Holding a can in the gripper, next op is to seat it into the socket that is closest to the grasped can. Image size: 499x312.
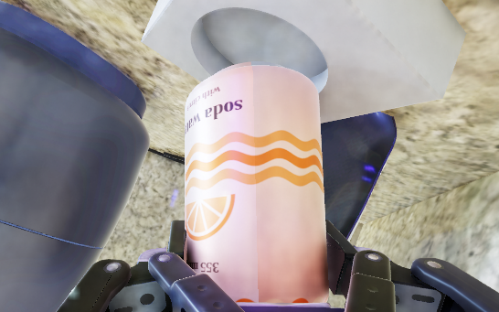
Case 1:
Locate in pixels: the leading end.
[249, 88]
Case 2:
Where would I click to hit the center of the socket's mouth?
[255, 64]
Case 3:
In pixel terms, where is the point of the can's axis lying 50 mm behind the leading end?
[251, 182]
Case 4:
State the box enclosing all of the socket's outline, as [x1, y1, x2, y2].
[190, 7, 327, 103]
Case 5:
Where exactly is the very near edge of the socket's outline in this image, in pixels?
[275, 15]
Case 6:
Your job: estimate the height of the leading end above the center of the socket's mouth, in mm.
10.3 mm
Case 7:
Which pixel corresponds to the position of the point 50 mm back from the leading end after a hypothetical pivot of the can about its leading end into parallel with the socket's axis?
[213, 177]
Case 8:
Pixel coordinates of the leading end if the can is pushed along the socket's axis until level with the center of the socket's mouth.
[256, 70]
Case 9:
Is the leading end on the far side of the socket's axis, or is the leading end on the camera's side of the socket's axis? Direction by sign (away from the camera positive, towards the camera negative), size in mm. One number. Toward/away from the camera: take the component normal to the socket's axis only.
5.0
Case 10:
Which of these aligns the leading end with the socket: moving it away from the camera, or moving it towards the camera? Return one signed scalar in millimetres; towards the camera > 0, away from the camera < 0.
5.0
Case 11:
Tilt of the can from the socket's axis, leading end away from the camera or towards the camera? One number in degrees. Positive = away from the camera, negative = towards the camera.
4.4
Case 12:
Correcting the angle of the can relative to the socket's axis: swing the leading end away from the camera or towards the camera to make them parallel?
towards
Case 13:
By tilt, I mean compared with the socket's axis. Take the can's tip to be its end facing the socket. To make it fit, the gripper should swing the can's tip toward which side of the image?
Right
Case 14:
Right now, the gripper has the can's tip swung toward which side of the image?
Left
